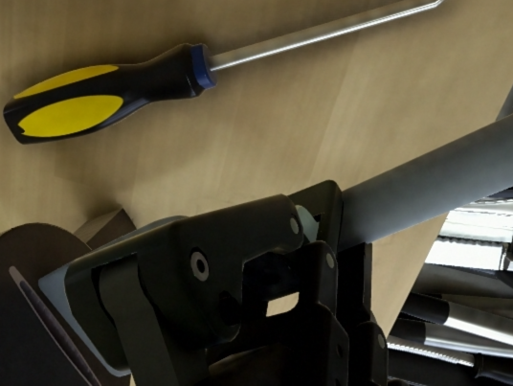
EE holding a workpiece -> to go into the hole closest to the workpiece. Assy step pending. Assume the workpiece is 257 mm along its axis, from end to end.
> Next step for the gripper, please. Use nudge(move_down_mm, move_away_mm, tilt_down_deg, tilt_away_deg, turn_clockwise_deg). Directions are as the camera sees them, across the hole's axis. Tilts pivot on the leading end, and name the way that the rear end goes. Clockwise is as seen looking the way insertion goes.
nudge(0.7, -5.3, 5, 1, 0)
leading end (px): (75, 332)
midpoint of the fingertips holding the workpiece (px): (327, 219)
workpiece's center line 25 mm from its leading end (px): (125, 311)
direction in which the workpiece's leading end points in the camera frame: [-0.85, 0.41, 0.33]
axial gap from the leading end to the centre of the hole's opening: 3.1 mm
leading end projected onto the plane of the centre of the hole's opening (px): (69, 333)
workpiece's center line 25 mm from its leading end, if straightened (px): (127, 317)
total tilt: 6 degrees
